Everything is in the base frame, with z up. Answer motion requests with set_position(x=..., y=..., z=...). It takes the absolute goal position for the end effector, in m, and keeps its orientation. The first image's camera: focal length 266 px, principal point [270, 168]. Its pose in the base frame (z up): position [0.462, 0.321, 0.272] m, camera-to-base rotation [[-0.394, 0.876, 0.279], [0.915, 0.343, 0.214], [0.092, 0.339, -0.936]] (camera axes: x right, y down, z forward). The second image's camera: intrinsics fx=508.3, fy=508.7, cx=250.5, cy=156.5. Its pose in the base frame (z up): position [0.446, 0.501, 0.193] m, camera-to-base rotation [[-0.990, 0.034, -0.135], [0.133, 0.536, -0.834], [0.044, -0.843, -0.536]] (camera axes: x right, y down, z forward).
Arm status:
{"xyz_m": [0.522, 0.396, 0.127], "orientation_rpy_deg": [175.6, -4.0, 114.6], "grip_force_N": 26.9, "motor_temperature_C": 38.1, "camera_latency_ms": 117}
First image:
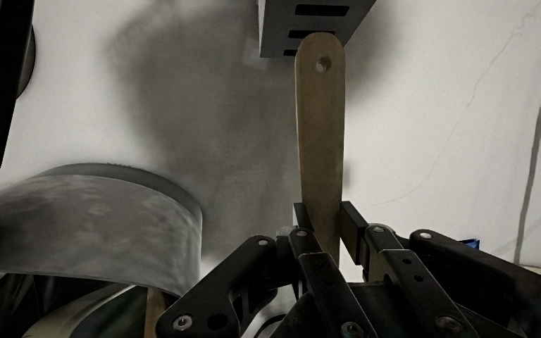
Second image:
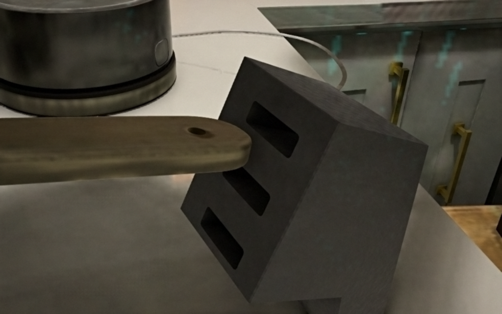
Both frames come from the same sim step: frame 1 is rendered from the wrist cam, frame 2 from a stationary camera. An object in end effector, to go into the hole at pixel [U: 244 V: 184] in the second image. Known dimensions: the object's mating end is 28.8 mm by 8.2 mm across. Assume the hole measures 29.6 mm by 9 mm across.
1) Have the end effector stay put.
set_position(x=0.522, y=0.396, z=0.127)
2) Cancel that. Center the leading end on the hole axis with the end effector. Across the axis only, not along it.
set_position(x=0.528, y=0.398, z=0.112)
